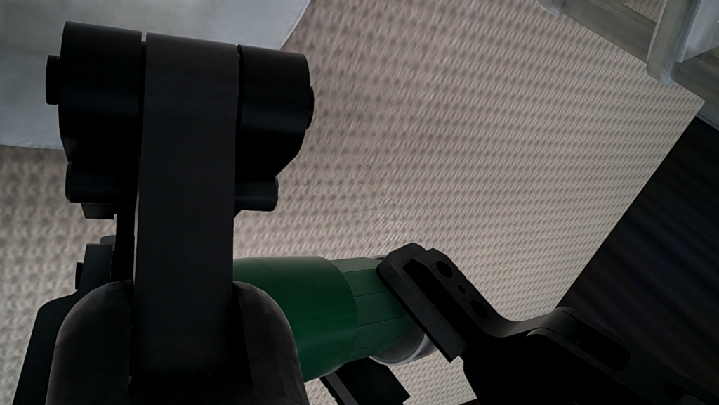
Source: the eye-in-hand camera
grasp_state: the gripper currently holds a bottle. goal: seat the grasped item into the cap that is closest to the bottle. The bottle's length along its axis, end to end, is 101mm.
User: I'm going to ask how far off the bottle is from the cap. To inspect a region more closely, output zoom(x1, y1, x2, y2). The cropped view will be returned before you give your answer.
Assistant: zoom(230, 175, 460, 405)
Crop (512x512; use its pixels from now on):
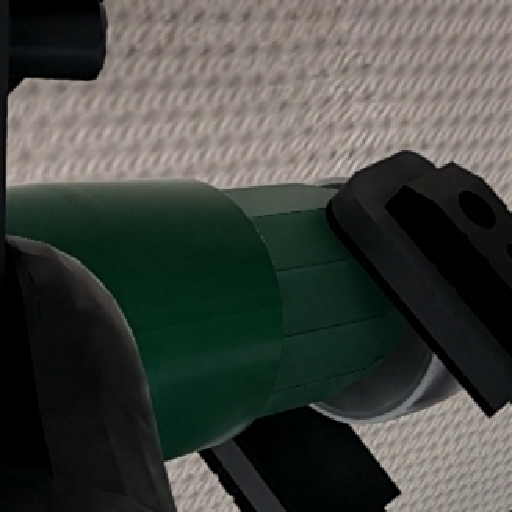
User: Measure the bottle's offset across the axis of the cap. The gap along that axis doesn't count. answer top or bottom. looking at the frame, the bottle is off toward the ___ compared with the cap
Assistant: top
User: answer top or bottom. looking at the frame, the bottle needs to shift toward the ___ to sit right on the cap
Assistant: bottom
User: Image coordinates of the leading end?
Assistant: x=333, y=283
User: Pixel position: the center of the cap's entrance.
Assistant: x=344, y=300
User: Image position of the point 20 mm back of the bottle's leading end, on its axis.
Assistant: x=244, y=300
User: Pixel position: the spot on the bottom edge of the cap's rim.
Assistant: x=366, y=412
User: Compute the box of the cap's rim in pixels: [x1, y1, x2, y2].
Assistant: [264, 191, 432, 411]
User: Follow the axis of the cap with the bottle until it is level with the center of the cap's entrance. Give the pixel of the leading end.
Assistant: x=340, y=282
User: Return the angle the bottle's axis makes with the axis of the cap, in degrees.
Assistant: 0
